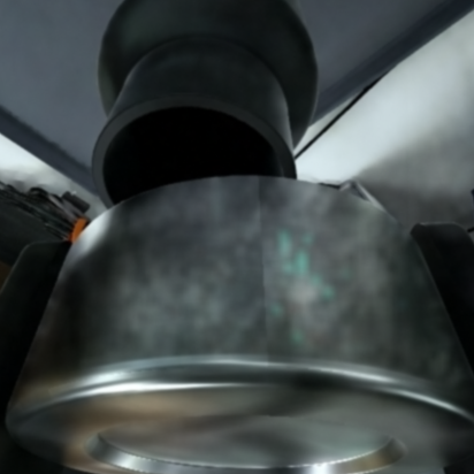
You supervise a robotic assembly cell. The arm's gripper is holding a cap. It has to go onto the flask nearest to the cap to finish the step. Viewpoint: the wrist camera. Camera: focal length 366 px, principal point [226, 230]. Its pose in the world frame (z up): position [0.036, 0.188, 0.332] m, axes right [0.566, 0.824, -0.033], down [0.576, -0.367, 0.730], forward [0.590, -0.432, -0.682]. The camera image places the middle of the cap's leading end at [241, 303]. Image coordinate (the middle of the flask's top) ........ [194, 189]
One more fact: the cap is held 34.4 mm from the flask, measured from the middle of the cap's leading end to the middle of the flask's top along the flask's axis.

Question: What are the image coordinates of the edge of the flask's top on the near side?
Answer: [196, 92]
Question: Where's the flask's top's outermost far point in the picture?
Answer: [193, 254]
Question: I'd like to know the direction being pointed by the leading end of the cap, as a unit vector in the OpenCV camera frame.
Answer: [0.02, -0.75, 0.66]
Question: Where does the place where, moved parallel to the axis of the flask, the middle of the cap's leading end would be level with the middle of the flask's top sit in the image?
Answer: [242, 176]
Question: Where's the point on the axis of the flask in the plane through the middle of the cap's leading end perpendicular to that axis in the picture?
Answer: [177, 315]
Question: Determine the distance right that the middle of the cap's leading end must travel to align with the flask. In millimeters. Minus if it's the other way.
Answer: -11.0
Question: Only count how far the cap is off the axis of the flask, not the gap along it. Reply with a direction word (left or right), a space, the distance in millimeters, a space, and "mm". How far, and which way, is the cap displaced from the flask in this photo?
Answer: right 11.0 mm
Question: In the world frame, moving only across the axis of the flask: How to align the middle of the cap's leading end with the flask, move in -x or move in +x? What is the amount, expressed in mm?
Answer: 2.7 mm -x
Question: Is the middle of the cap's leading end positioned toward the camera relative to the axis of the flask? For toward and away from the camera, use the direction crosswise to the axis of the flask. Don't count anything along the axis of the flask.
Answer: yes
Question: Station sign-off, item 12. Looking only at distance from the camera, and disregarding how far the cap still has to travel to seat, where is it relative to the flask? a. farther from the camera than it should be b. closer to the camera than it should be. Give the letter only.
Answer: b
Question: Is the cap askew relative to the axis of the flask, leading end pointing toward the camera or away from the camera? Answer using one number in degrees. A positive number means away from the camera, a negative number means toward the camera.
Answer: -1
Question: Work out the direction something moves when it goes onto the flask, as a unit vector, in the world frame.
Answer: [0.00, 0.00, -1.00]
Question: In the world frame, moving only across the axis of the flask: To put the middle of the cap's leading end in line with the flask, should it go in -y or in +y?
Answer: -y
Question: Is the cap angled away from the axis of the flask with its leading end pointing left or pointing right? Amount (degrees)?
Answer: 1 degree left
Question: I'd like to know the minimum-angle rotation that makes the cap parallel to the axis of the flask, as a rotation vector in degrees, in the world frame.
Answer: [0, -2, 0]
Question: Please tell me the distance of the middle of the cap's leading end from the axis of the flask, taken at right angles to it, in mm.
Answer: 12.3
